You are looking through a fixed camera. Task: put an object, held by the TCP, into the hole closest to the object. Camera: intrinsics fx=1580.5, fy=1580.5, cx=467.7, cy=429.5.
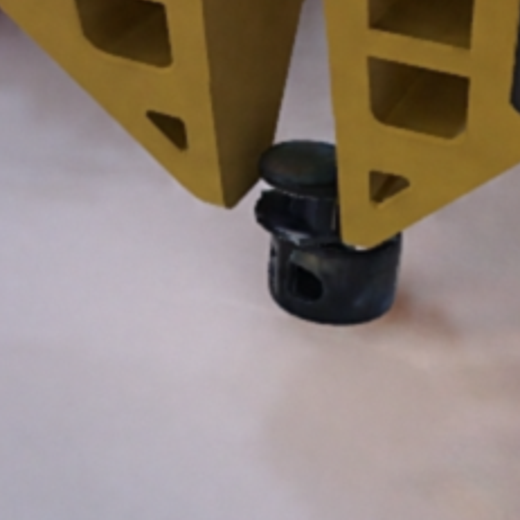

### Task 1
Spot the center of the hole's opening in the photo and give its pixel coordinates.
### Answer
(338, 224)
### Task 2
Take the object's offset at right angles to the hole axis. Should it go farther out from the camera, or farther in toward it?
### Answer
Farther out from the camera, 1 mm.
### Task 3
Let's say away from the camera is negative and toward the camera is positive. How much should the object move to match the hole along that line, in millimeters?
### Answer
-1 mm
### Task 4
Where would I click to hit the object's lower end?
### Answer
(307, 218)
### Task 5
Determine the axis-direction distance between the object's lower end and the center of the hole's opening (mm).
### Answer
1 mm
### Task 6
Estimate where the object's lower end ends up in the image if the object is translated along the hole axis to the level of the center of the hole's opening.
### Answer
(307, 225)
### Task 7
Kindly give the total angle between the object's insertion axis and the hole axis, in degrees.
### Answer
1.5 degrees
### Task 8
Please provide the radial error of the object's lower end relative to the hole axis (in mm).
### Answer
4 mm
